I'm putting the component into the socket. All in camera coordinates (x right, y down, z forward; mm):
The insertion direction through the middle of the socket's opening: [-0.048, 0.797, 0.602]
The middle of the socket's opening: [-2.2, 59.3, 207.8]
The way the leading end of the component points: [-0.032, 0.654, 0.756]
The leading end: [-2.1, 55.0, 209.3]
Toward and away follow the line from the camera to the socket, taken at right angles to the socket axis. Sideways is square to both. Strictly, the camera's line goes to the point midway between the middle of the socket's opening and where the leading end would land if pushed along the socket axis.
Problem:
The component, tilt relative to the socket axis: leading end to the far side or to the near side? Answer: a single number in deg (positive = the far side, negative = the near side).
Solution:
+12

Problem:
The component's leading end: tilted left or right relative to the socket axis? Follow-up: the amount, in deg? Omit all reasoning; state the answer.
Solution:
0 degrees

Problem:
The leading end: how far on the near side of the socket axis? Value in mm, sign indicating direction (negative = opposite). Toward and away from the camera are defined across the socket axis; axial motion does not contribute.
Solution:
-3.8
